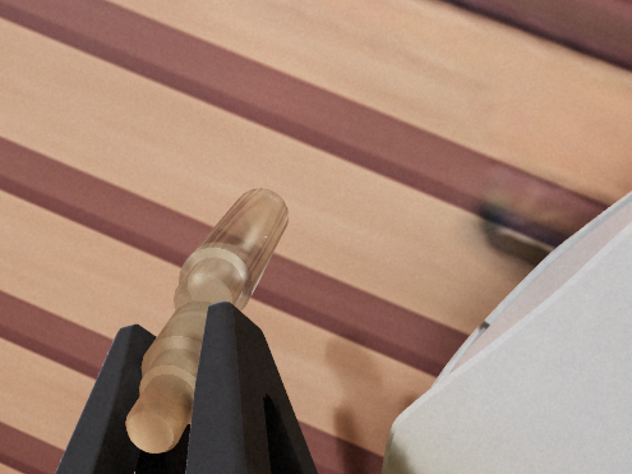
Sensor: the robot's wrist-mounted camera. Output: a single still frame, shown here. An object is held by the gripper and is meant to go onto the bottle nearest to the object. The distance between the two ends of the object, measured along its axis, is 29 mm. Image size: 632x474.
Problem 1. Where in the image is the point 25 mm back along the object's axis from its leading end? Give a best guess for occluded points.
(158, 417)

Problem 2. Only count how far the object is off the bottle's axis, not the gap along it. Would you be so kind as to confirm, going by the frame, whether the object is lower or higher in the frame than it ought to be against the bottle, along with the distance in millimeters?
Lower, 5 mm

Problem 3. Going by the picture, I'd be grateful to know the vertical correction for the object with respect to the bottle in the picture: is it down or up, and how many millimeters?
Up, 5 mm

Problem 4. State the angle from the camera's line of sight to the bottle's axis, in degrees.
23 deg

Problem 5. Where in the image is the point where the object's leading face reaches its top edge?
(204, 301)

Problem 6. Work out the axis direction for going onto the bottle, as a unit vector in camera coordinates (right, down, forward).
[0.22, -0.29, 0.93]

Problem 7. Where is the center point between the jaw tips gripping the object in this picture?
(190, 324)

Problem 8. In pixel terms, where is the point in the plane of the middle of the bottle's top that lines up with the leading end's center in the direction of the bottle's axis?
(210, 330)

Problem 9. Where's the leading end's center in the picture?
(205, 338)

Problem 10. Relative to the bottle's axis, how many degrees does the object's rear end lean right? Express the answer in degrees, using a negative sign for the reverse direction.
-3

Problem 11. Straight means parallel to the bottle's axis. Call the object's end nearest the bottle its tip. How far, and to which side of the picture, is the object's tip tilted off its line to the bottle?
3° to the right

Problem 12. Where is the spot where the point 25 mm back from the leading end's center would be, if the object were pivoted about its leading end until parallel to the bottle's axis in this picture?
(167, 402)

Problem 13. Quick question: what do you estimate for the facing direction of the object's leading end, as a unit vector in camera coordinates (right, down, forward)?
[0.27, -0.39, 0.88]

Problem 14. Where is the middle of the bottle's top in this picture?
(203, 302)

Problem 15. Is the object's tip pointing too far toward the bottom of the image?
No

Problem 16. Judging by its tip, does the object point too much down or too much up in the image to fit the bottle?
up
